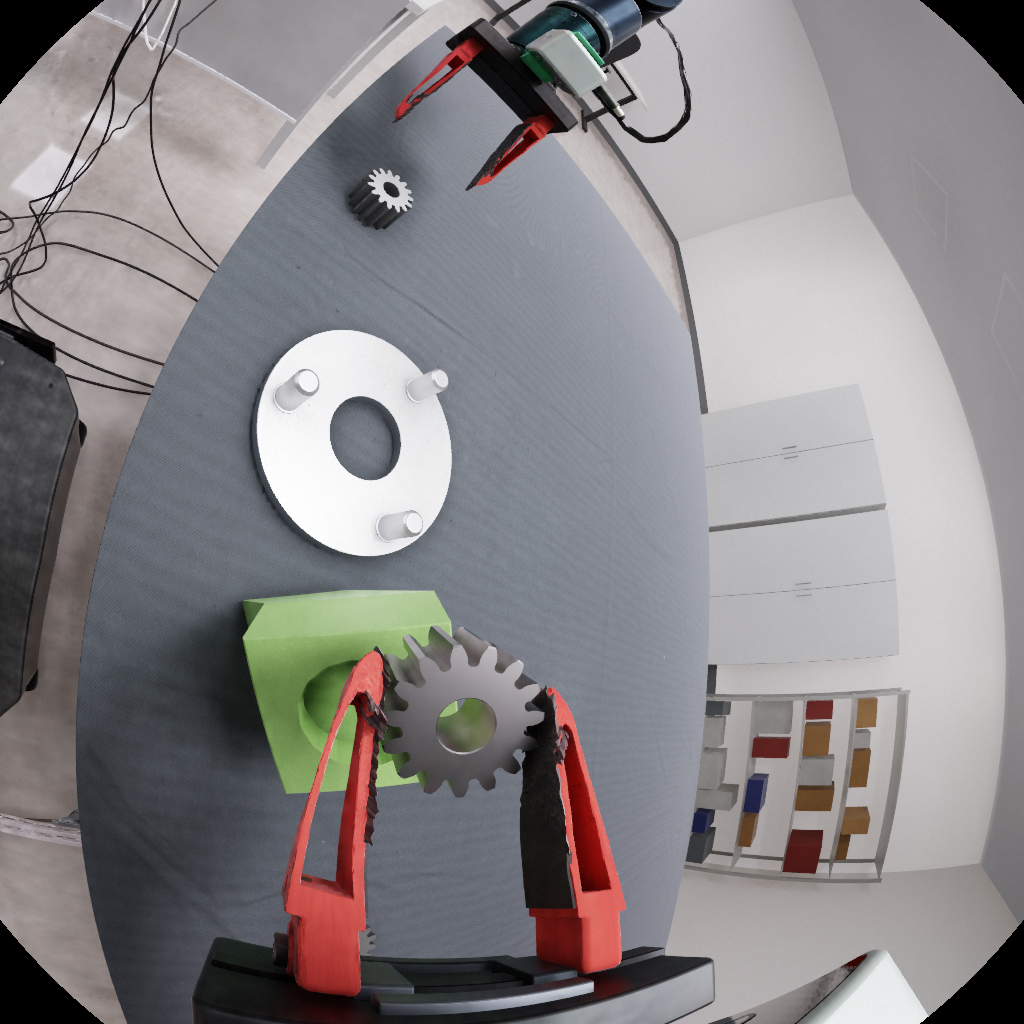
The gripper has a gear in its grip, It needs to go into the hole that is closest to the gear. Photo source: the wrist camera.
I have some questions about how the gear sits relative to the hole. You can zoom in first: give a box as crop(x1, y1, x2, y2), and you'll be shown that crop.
crop(190, 480, 610, 900)
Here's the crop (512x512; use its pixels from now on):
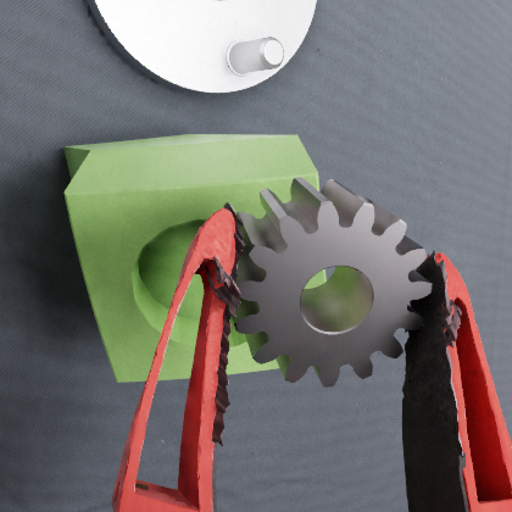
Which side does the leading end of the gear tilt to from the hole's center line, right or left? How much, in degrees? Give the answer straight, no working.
5° left
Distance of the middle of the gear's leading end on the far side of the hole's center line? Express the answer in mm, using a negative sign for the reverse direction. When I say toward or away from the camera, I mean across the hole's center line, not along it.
-22.0
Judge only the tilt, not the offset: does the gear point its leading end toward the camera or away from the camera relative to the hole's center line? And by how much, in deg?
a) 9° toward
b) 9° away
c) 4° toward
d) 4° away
b
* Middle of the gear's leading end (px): [307, 260]
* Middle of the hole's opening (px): [209, 289]
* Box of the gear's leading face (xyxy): [221, 177, 388, 335]
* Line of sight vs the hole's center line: 32°
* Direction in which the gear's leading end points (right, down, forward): [-0.38, 0.05, 0.92]
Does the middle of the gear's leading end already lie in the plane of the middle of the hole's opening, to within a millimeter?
No
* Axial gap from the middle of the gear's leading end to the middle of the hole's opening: 28.5 mm
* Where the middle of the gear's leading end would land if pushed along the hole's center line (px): [289, 213]
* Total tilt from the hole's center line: 10°
